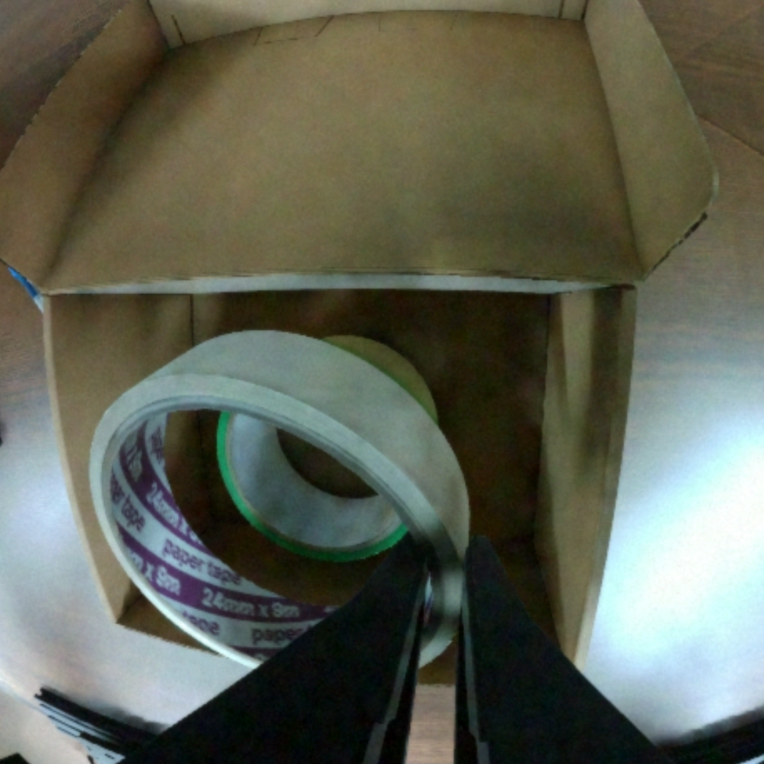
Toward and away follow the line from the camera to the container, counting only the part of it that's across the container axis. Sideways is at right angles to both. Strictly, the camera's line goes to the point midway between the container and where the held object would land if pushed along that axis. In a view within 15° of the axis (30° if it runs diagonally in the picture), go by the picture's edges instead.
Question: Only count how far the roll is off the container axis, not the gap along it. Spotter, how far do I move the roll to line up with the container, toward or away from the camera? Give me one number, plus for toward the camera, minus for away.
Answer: -13 mm
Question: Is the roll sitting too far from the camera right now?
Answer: No
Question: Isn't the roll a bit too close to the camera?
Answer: Yes
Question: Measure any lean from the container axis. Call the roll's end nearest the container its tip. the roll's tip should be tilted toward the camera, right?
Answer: no
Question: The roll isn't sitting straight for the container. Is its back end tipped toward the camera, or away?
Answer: Away
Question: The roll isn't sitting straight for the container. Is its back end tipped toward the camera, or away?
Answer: Away
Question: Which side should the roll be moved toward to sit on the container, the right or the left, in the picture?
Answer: left
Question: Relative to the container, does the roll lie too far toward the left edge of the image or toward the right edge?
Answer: It lies too far toward the right edge.
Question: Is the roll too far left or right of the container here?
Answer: right
